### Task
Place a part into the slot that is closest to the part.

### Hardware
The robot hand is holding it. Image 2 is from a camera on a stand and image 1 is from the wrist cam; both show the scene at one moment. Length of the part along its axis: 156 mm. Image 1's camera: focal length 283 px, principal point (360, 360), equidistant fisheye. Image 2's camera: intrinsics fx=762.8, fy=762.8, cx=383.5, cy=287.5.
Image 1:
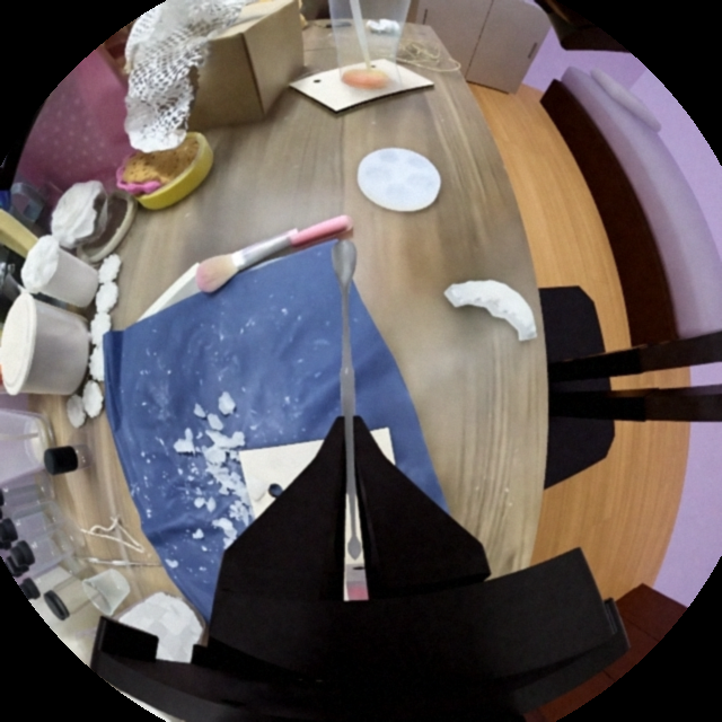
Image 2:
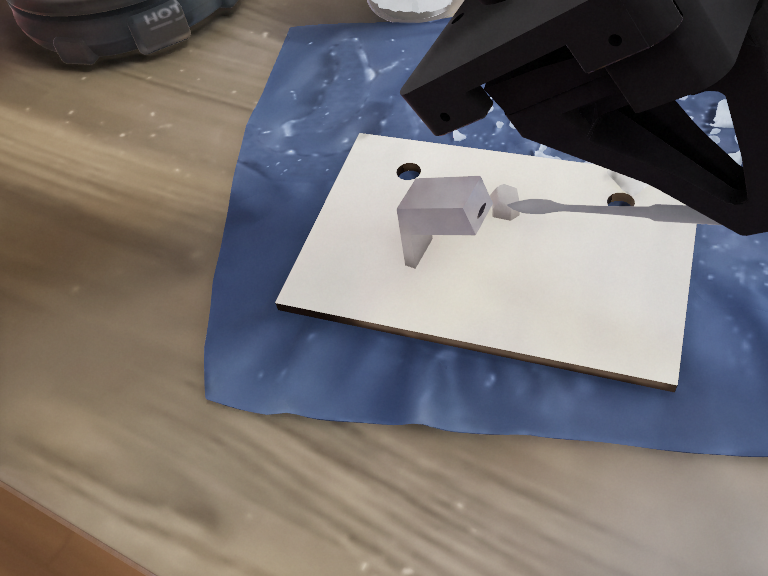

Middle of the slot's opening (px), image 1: (359, 568)
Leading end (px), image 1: (355, 560)
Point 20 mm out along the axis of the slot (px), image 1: (358, 548)
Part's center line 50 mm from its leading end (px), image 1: (351, 491)
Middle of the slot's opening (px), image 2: (481, 210)
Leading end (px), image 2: (507, 204)
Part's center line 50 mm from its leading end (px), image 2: (654, 213)
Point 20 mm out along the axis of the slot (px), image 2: (533, 210)
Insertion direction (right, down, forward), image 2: [-0.79, -0.05, 0.61]
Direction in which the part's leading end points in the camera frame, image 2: [-0.82, -0.12, 0.57]
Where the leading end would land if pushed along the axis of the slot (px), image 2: (483, 205)
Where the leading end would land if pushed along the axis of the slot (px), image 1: (355, 569)
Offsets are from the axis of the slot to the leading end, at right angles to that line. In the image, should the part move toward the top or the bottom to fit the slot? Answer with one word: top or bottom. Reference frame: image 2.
bottom
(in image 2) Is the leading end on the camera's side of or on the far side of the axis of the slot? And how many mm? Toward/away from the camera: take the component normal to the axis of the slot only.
Far side, 1.0 mm
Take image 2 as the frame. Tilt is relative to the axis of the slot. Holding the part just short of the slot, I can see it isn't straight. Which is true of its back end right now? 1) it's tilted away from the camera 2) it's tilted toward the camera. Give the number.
1
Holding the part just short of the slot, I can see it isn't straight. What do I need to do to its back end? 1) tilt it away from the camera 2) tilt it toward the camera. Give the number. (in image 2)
2
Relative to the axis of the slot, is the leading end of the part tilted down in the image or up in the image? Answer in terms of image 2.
Up
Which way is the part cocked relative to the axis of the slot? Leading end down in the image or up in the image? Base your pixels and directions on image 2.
Up
